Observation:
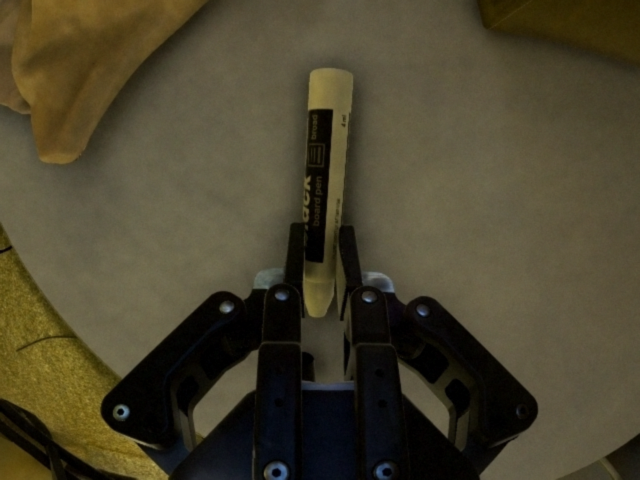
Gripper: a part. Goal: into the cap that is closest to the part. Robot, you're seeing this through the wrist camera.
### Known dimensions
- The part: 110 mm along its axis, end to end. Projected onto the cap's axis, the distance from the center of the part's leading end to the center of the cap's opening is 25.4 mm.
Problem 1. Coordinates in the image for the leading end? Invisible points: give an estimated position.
(316, 313)

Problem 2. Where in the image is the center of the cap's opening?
(299, 359)

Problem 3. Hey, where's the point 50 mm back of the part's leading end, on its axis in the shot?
(323, 209)

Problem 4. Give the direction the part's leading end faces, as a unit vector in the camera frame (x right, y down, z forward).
[-0.06, 0.97, 0.24]

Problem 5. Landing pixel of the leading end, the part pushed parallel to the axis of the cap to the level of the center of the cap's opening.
(315, 357)

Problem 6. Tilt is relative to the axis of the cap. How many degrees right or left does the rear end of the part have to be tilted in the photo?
2° left.

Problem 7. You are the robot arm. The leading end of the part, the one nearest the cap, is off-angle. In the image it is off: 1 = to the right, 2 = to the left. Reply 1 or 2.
2

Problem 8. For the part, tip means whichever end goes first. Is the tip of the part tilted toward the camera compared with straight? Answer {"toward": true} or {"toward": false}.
{"toward": false}

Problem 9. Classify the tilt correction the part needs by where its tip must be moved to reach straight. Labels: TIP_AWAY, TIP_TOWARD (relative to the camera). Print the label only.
TIP_TOWARD

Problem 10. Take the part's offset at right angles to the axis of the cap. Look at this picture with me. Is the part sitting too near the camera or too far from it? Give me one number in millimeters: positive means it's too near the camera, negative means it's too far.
-2 mm

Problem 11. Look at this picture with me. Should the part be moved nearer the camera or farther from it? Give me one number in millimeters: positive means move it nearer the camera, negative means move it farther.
+2 mm

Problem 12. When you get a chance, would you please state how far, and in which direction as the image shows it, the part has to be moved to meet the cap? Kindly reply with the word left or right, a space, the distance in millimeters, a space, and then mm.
left 8 mm
